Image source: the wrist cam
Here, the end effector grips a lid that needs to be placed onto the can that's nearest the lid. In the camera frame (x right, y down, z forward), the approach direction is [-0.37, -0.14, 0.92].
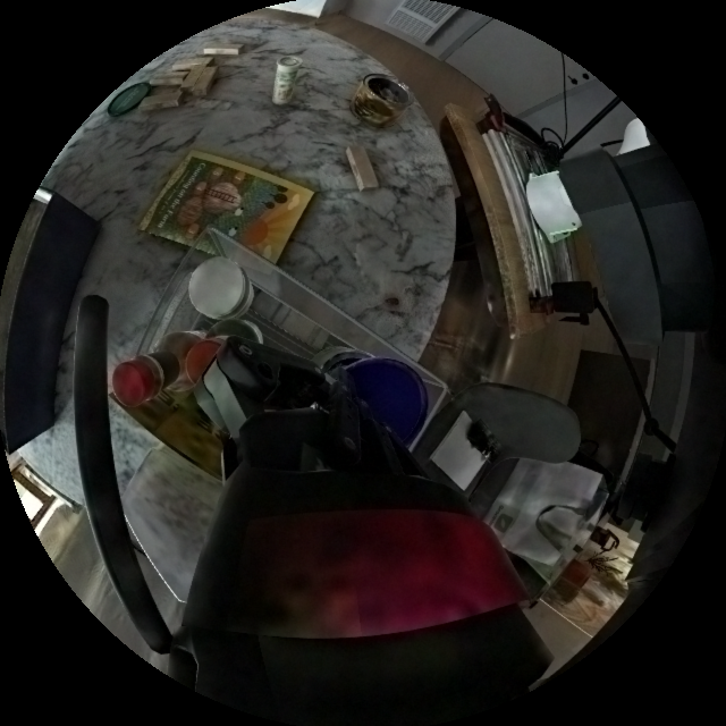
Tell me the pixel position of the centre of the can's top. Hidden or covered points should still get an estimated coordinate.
(353, 391)
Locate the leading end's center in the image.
(373, 410)
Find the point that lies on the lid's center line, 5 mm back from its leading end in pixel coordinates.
(375, 413)
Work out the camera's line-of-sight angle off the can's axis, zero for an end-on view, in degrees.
24.3
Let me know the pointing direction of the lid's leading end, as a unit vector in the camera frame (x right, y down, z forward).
[-0.24, -0.25, 0.94]
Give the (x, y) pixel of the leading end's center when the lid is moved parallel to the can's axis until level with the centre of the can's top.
(346, 389)
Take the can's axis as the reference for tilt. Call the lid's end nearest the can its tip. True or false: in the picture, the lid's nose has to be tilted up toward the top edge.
False
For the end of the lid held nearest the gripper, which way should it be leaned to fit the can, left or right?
right
